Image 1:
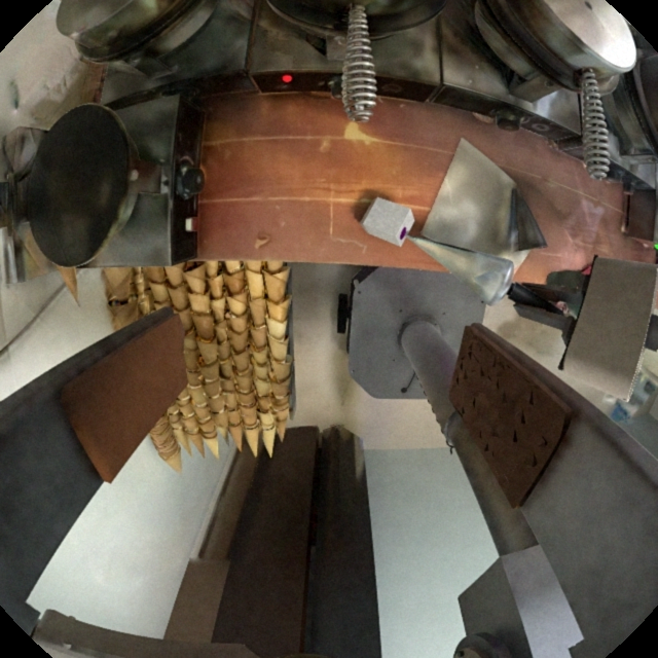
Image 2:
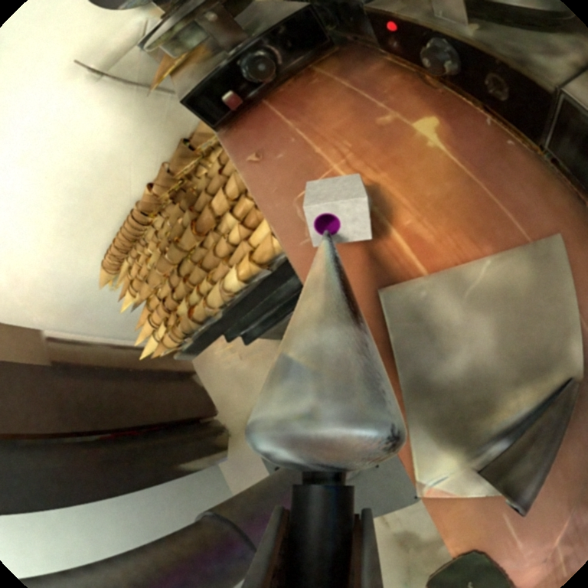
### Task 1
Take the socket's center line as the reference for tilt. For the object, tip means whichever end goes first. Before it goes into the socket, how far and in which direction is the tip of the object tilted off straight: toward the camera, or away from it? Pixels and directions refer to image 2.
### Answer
5° toward the camera
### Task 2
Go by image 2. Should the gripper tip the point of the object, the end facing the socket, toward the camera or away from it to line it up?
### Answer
Away from it
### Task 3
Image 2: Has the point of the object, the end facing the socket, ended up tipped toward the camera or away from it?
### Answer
Toward the camera
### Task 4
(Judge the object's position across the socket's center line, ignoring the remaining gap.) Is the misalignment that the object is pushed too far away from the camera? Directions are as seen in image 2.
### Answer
Yes
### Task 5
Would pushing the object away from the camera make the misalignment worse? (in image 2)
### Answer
Yes
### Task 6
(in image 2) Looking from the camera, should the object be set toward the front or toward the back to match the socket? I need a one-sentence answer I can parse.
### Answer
It should be set toward the front.
